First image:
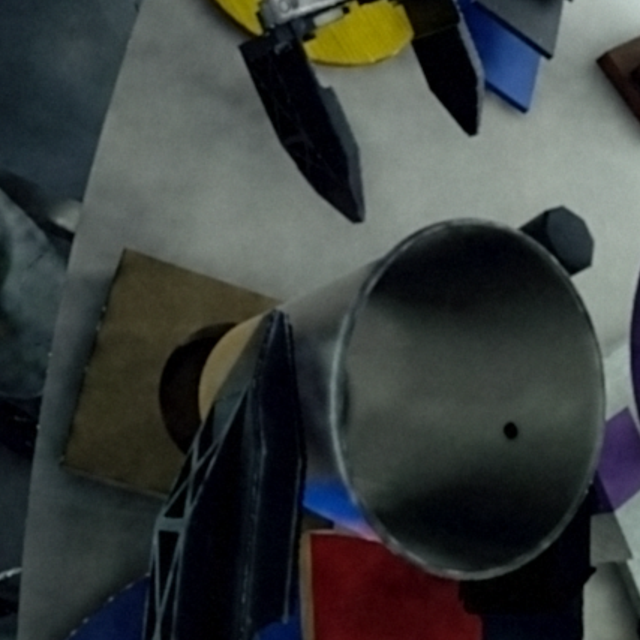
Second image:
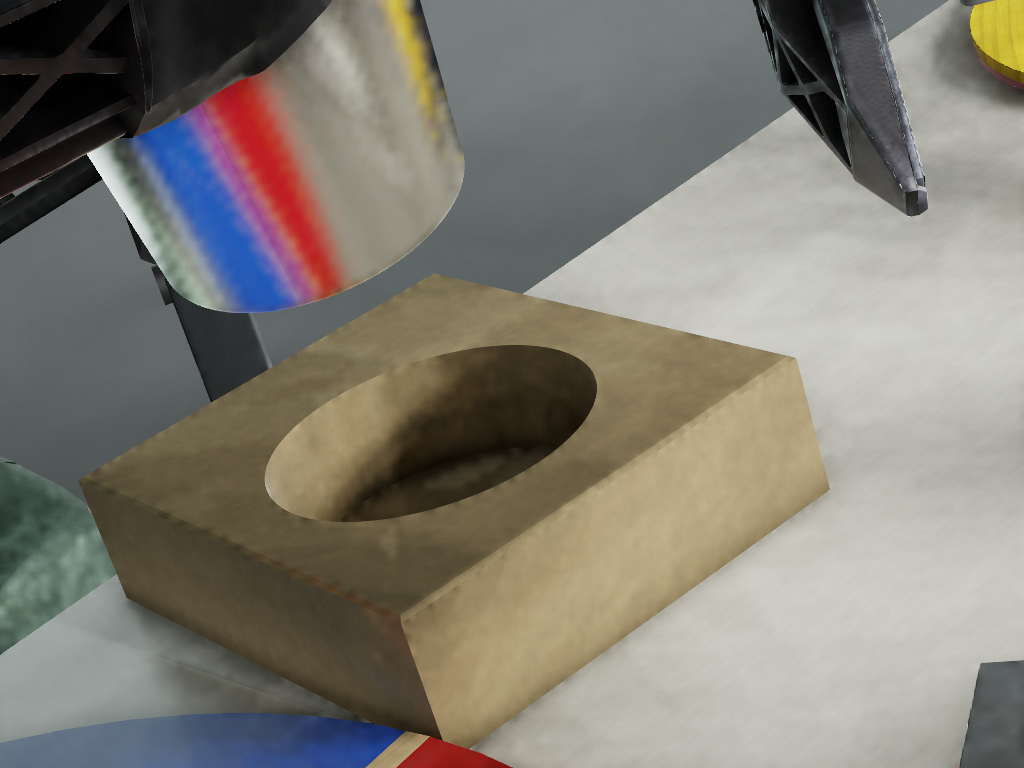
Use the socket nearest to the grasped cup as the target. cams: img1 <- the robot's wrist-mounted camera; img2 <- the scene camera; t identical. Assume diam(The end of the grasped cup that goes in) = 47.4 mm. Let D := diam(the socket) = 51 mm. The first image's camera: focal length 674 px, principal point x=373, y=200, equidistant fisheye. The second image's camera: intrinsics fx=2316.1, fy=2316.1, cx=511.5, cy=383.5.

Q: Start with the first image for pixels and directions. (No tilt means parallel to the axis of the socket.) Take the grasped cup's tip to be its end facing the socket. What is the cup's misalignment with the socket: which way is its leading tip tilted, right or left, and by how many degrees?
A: Left, 7 degrees
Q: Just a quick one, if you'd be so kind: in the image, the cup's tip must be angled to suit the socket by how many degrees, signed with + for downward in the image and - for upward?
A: +10°
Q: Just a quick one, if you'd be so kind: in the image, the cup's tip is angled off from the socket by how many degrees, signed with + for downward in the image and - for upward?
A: -10°
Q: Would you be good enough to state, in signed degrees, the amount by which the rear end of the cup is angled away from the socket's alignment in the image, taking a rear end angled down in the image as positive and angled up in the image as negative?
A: +10°
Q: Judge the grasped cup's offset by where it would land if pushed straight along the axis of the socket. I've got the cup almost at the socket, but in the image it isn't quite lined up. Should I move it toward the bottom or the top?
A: top
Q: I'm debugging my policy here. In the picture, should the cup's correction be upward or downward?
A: Upward
